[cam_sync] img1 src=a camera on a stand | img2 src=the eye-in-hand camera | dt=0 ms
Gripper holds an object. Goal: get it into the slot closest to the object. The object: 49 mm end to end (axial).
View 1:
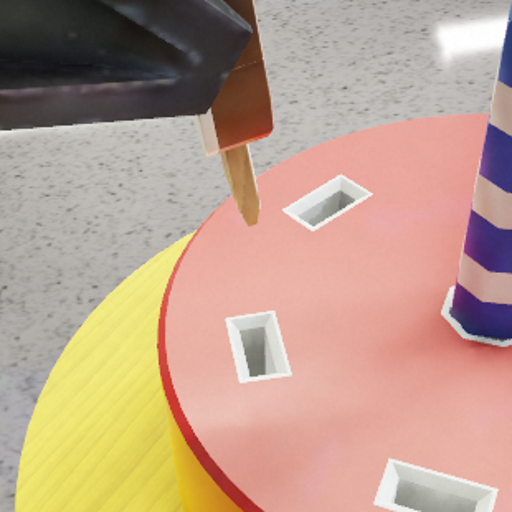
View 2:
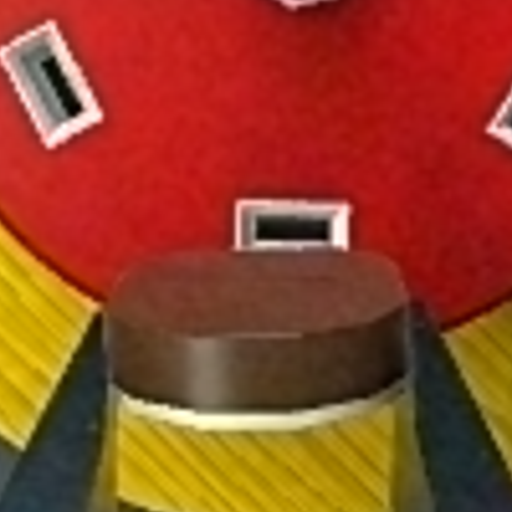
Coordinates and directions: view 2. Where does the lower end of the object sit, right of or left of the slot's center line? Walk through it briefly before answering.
Leading end at (271, 253), slot at (292, 234)
Gap along the axis ≈ 26.6 mm
Pushed straight in, it lands at (275, 238)
Its miss has a component of 17.0 px left
Scale that way ≈ 7.96 px/mm
Offset = 17.0 / 7.96 = 2.1 mm
Answer: Left
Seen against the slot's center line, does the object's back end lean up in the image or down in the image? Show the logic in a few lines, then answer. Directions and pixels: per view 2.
Leading end at (271, 253)
30 mm back along its center line: (260, 322)
If it were straight, that would be at (266, 276)
The difference has a component of 46.4 px down in the image
At about 11.01 px/mm, that's 46.4 / 11.01 = 4.2 mm
Its back end leans asin(4.2 / 30) = 8° that way, so its leading end points up in the image
Answer: Down
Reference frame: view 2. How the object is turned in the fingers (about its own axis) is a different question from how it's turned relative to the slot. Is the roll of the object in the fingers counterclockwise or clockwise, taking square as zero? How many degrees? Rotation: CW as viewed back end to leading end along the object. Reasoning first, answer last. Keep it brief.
Across its leading end, its midline runs from (235, 253) to (308, 252)
Square in the fingers, that would run from (235, 252) to (308, 254)
So it's rolled about 3° counterclockwise
Answer: Counterclockwise, 3 deg
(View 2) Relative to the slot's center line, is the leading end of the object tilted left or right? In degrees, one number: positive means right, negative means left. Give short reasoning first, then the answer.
Leading end at (271, 253)
30 mm back along its center line: (260, 322)
If it were straight, that would be at (266, 276)
The difference has a component of 5.7 px left
At about 11.06 px/mm, that's 5.7 / 11.06 = 0.5 mm
Its back end leans asin(0.5 / 30) = 1° that way, so its leading end points right
Answer: 1
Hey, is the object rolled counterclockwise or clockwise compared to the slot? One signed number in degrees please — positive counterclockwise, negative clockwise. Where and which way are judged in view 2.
3
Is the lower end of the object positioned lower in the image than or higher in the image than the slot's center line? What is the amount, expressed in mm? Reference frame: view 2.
Lower, 0.5 mm
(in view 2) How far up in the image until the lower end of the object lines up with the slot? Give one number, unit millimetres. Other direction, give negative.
0.5
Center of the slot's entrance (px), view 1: (257, 345)
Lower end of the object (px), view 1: (247, 210)
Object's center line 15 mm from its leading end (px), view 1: (227, 121)
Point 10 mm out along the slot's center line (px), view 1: (256, 302)
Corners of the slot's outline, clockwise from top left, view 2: (245, 209), (340, 212), (338, 259), (244, 255)
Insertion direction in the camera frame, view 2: [0.03, -0.07, 1.00]
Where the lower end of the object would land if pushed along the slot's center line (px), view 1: (251, 336)
